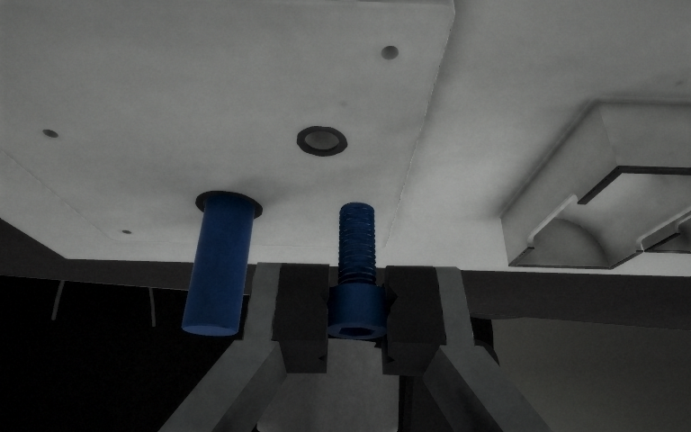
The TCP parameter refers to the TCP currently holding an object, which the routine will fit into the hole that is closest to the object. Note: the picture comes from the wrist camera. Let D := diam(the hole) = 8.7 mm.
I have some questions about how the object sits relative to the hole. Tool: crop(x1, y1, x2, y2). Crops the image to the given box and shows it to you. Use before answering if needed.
crop(230, 50, 560, 380)
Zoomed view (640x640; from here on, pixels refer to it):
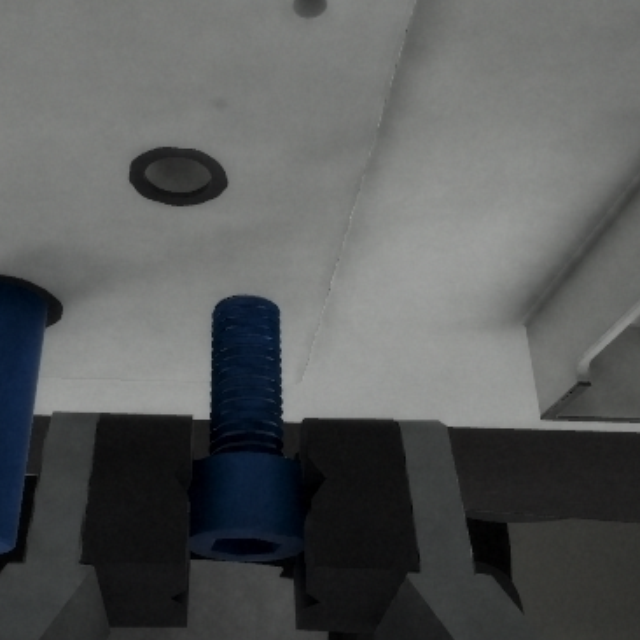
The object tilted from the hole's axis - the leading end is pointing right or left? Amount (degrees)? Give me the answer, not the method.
right, 0.1°
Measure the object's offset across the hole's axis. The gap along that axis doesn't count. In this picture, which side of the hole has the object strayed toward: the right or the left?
It has strayed toward the right.
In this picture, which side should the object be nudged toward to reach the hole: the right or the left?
It should be nudged toward the left.
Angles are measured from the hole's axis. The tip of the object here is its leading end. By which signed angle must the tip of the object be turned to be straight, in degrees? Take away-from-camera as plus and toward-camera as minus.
-3.9°
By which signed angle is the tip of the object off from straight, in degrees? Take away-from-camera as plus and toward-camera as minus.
+3.9°
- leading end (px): [246, 310]
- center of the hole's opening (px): [177, 178]
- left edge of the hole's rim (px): [144, 177]
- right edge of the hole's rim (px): [211, 179]
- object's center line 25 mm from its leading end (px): [244, 514]
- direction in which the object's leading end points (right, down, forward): [0.02, -0.86, 0.51]
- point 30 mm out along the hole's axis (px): [165, 391]
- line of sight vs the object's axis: 58.6°
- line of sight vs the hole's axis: 53.4°
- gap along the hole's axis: 19.2 mm
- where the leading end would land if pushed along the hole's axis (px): [247, 180]
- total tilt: 3.9°
